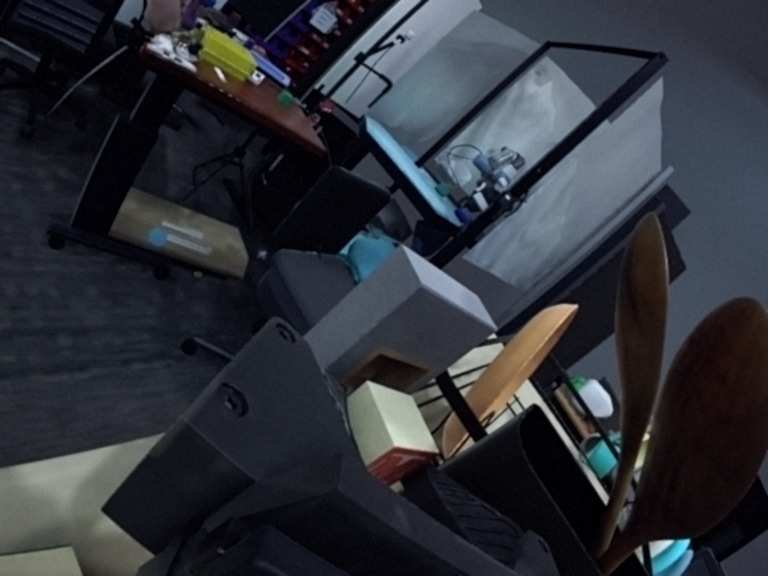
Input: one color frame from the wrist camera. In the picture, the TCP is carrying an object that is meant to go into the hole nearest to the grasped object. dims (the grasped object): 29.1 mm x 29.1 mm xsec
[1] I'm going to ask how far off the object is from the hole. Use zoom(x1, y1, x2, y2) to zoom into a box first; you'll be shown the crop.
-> zoom(190, 220, 470, 500)
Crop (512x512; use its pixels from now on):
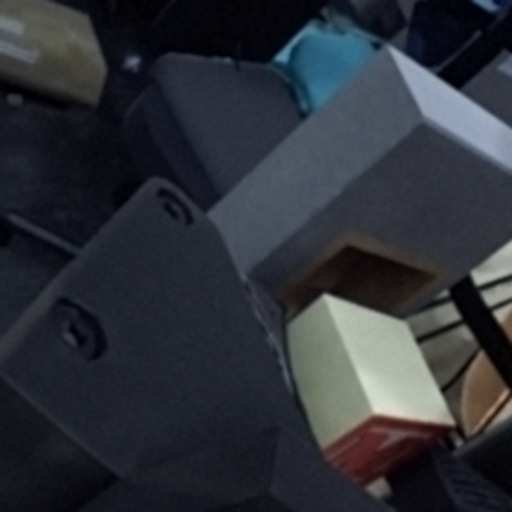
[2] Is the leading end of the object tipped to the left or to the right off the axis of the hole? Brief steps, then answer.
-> Leading end at [320, 342]
30 mm back along its center line: [368, 457]
If it were straight, that would be at [359, 463]
The difference has a component of 10.1 px to the right
At about 4.85 px/mm, that's 10.1 / 4.85 = 2.1 mm
Its tail end leans asin(2.1 / 30) = 4° that way, so its leading end points to the left
Answer: left
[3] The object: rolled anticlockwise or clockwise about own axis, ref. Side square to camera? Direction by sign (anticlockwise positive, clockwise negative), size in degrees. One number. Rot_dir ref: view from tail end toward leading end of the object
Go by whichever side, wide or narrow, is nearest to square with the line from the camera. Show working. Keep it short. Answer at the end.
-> Across its leading end, its midline runs from [278, 375] to [366, 305]
Square to the camera, that would run from [260, 365] to [380, 318]
So it's rolled about 33° anticlockwise
Answer: 33
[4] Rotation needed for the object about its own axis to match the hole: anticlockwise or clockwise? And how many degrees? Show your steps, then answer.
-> Across its leading end, its midline runs from [278, 375] to [366, 305]
Matched to the hole, that would run from [280, 376] to [363, 304]
So it's rolled about 4° clockwise
Answer: 4° anticlockwise
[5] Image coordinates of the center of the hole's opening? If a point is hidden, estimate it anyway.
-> [346, 299]
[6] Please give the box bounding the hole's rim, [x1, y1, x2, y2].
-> [248, 243, 439, 344]
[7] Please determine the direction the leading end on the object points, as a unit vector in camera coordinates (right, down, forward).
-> [-0.35, -0.63, 0.69]
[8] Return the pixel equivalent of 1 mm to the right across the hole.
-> 4.3
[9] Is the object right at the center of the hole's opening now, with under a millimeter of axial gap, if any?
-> no
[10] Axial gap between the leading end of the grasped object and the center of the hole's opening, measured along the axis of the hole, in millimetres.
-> 8.7 mm
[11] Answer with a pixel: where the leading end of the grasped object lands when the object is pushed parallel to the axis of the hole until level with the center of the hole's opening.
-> [310, 310]
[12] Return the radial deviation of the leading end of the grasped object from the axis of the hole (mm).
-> 8.7
